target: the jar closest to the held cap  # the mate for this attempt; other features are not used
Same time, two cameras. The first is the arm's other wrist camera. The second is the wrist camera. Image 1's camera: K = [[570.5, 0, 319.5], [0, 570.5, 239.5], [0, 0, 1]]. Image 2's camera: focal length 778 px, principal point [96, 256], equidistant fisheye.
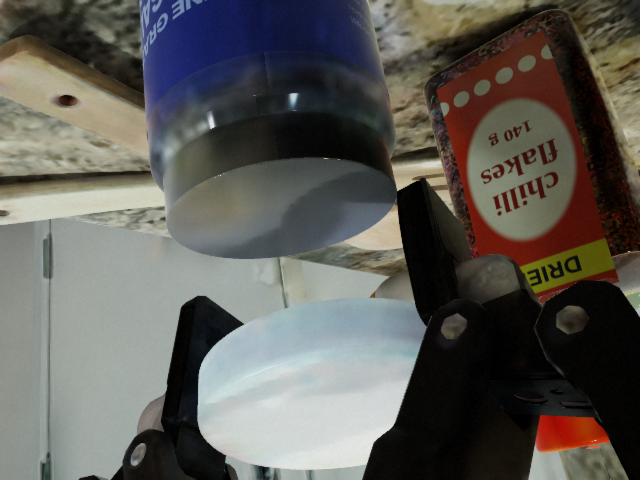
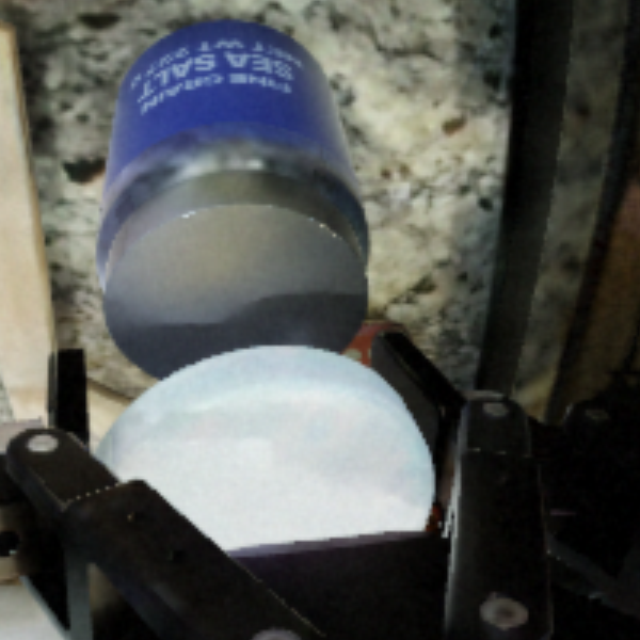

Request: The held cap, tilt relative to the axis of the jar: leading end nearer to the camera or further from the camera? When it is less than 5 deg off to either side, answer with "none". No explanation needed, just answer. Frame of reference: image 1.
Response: further

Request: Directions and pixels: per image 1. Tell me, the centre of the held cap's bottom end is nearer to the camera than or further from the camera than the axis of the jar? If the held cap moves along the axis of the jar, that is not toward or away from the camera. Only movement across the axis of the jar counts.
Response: further

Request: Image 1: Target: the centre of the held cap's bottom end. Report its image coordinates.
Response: [339, 374]

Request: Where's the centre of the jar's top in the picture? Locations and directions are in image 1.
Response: [284, 218]

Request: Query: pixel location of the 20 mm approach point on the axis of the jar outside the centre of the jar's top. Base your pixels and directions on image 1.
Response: [296, 293]

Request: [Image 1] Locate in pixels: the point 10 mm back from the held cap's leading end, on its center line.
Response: [343, 414]

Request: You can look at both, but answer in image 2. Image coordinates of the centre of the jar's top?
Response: [237, 312]

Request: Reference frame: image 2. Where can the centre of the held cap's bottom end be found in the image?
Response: [254, 493]

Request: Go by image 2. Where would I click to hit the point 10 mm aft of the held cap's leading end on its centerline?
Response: [265, 528]

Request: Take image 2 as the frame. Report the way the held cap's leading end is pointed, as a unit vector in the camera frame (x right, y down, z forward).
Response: [-0.03, -0.40, 0.92]

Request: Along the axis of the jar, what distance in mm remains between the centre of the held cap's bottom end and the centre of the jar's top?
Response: 40 mm

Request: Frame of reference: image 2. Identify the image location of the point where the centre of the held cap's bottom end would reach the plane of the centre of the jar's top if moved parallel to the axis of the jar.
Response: [245, 341]

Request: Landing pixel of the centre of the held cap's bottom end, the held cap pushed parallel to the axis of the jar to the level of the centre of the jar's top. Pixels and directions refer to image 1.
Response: [312, 223]

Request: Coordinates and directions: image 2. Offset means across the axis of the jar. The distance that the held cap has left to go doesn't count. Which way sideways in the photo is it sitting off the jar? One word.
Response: right

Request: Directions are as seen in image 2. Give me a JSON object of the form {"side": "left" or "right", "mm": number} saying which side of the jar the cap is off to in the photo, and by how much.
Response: {"side": "right", "mm": 1}

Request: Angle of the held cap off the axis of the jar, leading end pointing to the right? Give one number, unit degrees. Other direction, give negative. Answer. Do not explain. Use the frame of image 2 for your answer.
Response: -9

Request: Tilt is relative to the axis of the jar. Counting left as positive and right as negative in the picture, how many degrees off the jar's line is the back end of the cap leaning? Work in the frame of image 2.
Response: -9°
